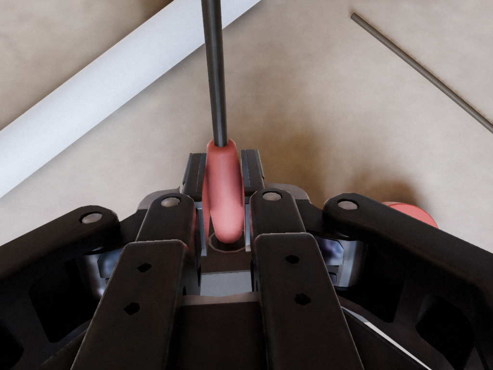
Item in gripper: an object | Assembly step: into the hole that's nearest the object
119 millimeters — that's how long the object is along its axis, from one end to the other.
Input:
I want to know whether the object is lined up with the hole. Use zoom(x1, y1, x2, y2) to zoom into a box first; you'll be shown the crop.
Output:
zoom(100, 80, 290, 270)
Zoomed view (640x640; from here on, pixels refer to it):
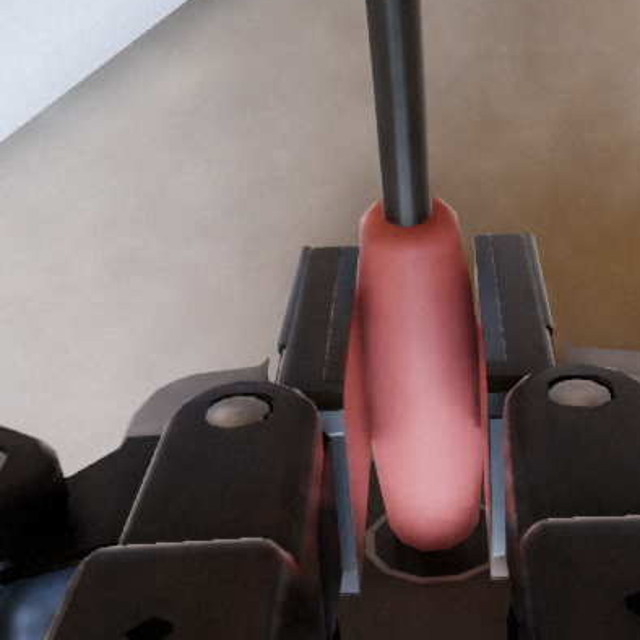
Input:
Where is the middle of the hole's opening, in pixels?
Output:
[438, 537]
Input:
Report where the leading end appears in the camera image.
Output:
[434, 522]
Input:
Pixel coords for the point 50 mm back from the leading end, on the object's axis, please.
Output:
[411, 218]
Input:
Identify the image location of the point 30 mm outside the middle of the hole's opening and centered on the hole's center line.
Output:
[426, 331]
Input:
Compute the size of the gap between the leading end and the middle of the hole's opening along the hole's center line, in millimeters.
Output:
3 mm
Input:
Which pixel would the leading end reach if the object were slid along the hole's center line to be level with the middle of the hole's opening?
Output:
[435, 540]
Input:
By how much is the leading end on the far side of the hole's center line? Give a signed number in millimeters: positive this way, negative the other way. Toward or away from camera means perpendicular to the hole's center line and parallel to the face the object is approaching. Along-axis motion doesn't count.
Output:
-1
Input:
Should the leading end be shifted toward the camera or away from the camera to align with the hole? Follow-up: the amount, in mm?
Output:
away, 1 mm
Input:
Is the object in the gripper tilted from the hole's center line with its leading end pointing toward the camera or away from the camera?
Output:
away
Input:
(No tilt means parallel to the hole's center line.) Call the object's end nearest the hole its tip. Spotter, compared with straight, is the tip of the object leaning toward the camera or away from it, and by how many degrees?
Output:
Away from the camera, 19.5°
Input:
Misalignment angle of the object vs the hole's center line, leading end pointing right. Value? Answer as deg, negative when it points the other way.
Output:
0.7
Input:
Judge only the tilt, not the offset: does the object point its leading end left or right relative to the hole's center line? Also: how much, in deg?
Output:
right, 0.7°
